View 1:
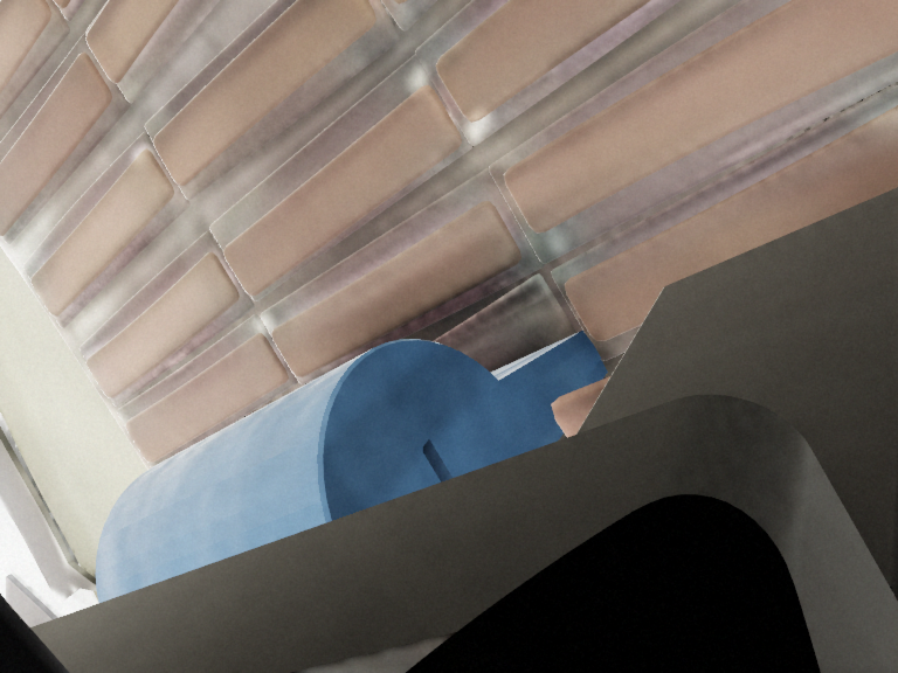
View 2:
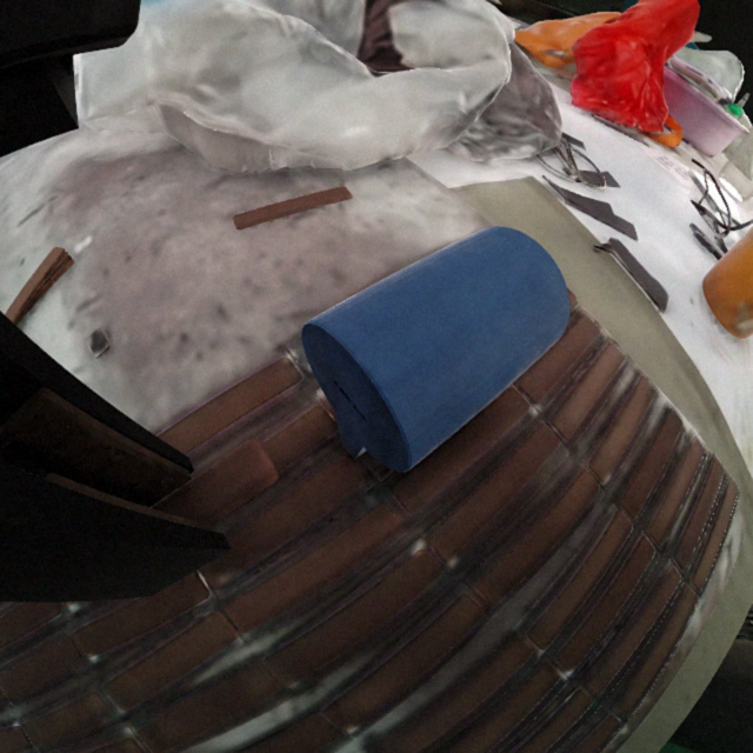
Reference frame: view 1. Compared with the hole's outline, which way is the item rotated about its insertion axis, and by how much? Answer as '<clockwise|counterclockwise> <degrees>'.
counterclockwise 12
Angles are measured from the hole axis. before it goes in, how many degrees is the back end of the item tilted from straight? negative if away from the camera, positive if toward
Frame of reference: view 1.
-9°
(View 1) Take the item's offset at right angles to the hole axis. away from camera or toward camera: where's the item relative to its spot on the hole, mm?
toward camera, 2 mm
